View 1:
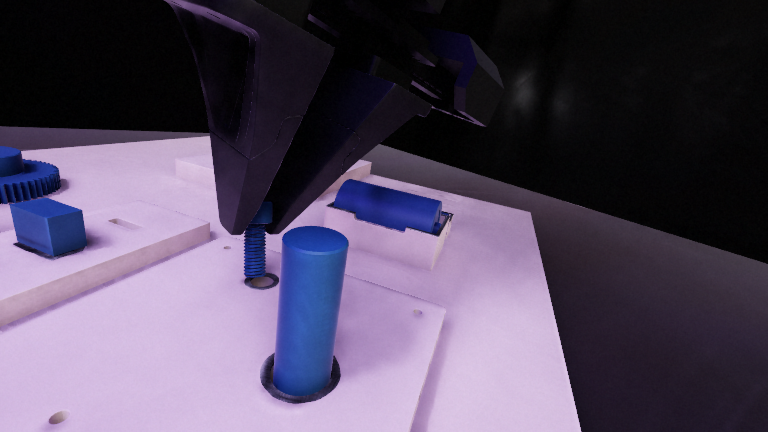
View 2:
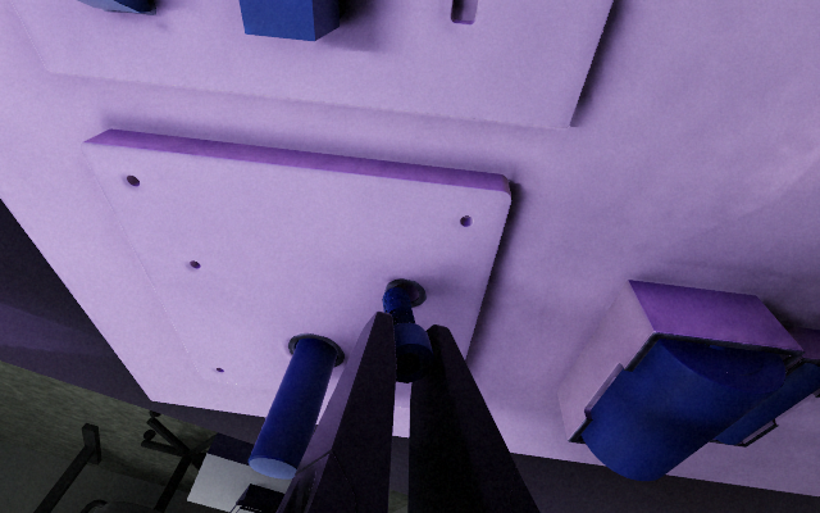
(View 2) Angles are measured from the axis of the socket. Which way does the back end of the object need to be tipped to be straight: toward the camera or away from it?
The back end needs to be tipped away from the camera.
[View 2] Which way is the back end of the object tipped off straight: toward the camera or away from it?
The back end is tipped toward the camera.
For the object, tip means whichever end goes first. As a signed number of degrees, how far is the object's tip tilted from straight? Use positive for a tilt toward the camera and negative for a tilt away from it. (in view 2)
-14°
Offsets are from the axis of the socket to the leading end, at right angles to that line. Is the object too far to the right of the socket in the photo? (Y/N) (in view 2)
N
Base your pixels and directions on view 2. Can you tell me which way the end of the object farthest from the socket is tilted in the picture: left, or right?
Right
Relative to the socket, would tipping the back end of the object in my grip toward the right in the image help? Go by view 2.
No
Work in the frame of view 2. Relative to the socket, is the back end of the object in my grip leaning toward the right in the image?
Yes
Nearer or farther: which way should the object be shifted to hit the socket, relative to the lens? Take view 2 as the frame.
Farther
